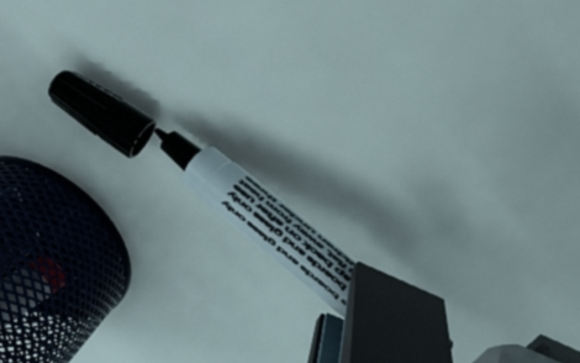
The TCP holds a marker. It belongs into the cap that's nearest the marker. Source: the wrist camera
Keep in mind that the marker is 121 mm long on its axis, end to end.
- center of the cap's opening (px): (143, 139)
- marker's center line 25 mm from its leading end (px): (211, 174)
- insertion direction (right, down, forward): [-0.82, -0.55, -0.18]
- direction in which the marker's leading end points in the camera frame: [-0.77, -0.63, 0.12]
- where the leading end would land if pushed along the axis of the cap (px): (149, 125)
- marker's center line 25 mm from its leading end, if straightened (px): (219, 172)

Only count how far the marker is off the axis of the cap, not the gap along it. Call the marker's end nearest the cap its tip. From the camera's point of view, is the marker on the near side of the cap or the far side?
The near side.

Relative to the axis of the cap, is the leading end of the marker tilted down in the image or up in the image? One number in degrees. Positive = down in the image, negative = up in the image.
-5

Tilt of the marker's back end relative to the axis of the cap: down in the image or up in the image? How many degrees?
down, 5 deg

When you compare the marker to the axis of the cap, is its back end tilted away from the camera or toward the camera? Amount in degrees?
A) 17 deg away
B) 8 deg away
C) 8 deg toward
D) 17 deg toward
D

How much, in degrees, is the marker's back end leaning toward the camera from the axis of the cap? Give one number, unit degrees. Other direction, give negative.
17
